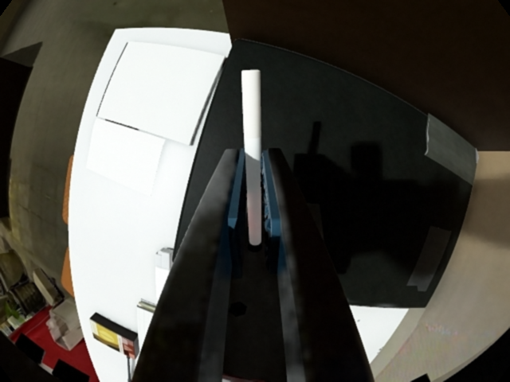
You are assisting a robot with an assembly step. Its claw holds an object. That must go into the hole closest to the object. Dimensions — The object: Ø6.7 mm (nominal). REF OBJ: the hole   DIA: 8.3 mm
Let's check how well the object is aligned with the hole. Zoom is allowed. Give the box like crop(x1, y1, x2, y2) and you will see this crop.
crop(210, 190, 310, 290)
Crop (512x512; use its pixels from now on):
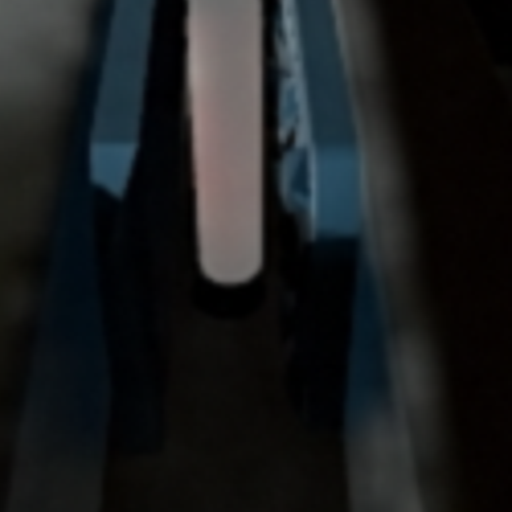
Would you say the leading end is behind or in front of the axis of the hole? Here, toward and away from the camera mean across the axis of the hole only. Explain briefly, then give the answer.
Leading end at [230, 263], hole at [228, 292]
Gap along the axis ≈ 2.3 mm
Pushed straight in, it lands at [231, 278]
Its miss has a component of 13.6 px away from the viewer
Scale that way ≈ 6.24 px/mm
Offset = 13.6 / 6.24 = 2.2 mm
=> behind
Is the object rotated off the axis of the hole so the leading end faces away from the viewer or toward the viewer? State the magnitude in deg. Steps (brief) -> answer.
If it were straight, the object would be seen about 47° from end-on
It's seen about 42° from end-on
Its rear end leans 47 - 42 = 5° toward the viewer, so its leading end points away from the viewer
=> away, 5°
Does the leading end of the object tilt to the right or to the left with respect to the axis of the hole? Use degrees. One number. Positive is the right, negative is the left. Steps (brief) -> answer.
Leading end at [230, 263]
30 mm back along its center line: [224, 47]
If it were straight, that would be at [226, 32]
The difference has a component of 2.1 px to the left
At about 10.66 px/mm, that's 2.1 / 10.66 = 0.2 mm
Its rear end leans asin(0.2 / 30) = 0° that way
=> 0
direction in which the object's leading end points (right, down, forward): [0.02, 0.82, 0.57]
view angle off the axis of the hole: 45°
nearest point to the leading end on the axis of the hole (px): [228, 277]
